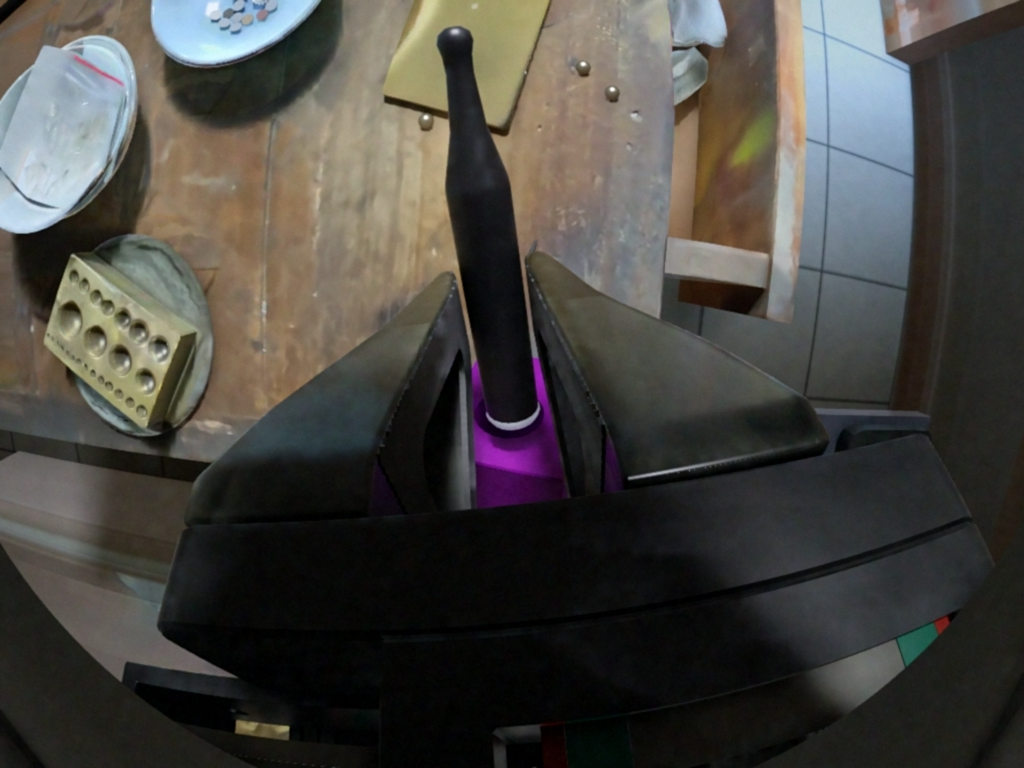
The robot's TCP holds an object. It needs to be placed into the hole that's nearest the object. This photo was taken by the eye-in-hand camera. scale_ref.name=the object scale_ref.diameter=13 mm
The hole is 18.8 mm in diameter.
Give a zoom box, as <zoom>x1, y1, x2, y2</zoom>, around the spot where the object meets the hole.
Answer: <zoom>350, 270, 680, 600</zoom>
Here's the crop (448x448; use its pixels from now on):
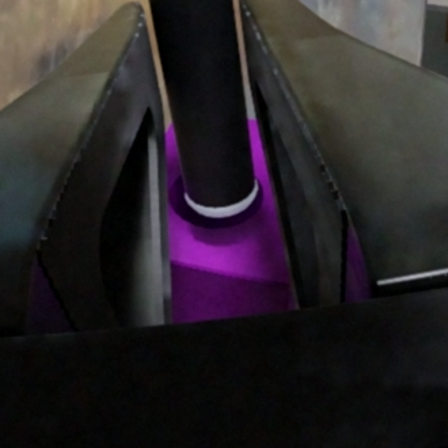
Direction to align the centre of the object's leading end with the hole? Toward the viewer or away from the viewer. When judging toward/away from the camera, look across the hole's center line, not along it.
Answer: Away
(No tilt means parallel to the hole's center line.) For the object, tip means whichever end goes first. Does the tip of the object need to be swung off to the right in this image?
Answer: No.
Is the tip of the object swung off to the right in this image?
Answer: Yes.
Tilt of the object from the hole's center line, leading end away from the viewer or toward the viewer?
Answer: Toward
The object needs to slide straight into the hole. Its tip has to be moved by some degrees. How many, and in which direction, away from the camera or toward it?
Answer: 5.2 degrees, away from the camera.
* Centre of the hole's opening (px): (216, 194)
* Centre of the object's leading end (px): (222, 200)
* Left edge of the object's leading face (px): (189, 203)
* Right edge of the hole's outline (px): (263, 192)
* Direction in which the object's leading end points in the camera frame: [0.12, 0.80, 0.58]
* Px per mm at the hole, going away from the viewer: 3.5
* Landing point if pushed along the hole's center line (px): (223, 229)
